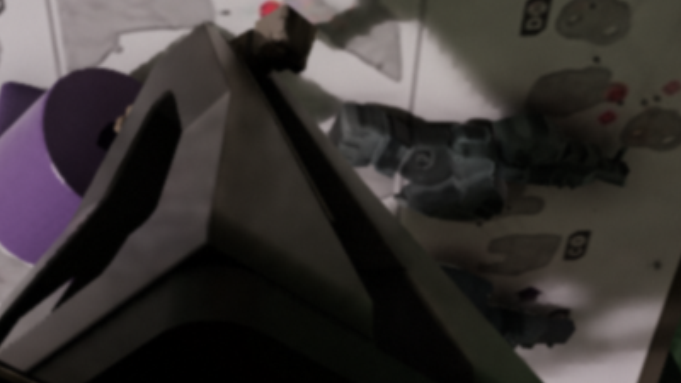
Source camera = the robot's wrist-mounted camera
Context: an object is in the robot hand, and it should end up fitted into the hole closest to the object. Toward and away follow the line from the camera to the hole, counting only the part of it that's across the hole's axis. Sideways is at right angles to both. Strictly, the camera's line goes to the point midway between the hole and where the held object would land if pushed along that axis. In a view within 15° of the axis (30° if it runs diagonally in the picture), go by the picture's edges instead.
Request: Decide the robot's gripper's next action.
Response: Swing the object's rear end 5.9° up in the image, pivoting on its leading end. Move the object 3 mm away from the camera. Then slide it straight in.
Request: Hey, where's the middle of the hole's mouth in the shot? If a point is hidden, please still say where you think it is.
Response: [116, 139]
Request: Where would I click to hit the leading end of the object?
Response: [131, 126]
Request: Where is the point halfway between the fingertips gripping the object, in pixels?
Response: [213, 71]
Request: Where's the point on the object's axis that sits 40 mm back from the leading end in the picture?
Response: [277, 41]
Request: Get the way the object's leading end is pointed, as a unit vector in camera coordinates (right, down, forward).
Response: [-0.60, 0.35, 0.73]
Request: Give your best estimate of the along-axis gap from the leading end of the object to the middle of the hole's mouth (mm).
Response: 9 mm
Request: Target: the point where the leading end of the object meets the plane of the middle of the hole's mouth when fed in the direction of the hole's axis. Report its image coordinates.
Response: [106, 146]
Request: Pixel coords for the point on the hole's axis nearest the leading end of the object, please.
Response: [141, 119]
